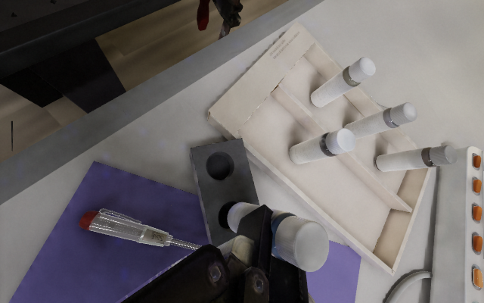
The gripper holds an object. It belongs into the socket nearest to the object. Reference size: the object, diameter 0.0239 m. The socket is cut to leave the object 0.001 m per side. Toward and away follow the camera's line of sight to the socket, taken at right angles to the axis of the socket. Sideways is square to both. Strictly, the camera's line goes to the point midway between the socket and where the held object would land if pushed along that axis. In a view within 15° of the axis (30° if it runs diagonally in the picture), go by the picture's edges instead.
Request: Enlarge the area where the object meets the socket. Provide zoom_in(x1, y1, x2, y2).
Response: zoom_in(210, 173, 340, 303)
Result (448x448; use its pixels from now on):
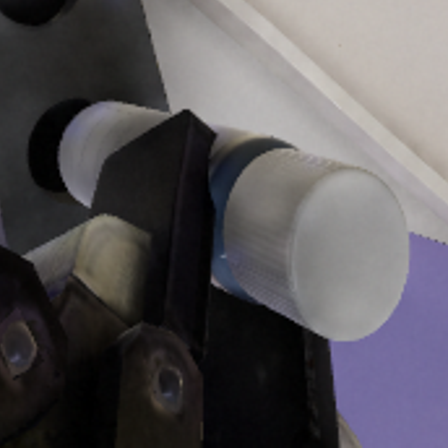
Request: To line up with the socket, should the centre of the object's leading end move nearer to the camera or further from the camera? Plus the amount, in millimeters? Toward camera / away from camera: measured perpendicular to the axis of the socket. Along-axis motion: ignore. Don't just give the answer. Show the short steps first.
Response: Leading end at (102, 152), socket at (77, 150)
Gap along the axis ≈ 13.3 mm
Pushed straight in, it lands at (88, 145)
Its miss has a component of 7.1 px further from the camera
Scale that way ≈ 3.8 px/mm
Offset = 7.1 / 3.8 = 1.9 mm
Answer: Nearer, 1.9 mm
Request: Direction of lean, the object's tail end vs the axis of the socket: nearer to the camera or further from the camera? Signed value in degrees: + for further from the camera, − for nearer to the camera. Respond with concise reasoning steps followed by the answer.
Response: If it were straight, the object would be seen about 18° from end-on
It's seen about 26° from end-on
Its tail end leans 26 - 18 = 8° further from the camera, so its leading end points nearer to the camera
Answer: 8
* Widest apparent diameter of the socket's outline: 108 px
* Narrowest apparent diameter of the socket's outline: 98 px
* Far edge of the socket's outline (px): (120, 173)
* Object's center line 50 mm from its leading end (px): (226, 202)
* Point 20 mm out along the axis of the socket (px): (99, 162)
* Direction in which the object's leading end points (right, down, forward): [-0.42, 0.15, 0.89]
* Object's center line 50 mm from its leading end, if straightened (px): (189, 194)
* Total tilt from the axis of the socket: 8°
